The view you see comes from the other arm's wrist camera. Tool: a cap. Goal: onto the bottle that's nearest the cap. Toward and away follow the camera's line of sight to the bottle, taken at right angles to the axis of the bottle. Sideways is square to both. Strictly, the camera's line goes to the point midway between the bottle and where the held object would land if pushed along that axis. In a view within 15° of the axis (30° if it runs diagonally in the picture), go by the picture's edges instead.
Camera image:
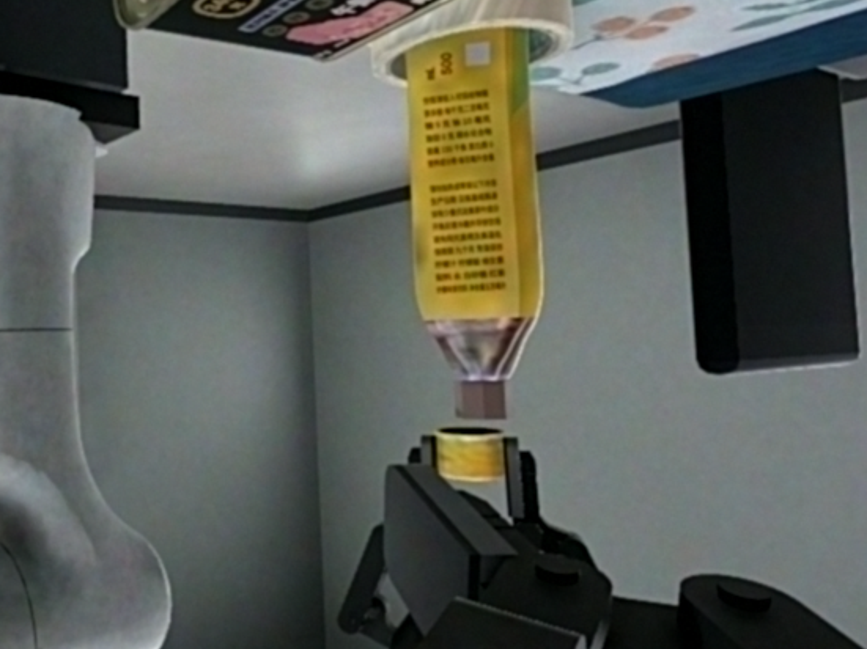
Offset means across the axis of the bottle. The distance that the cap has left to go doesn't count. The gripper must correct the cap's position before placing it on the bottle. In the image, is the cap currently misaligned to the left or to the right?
To the left
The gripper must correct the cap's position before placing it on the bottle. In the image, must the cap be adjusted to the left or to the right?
To the right
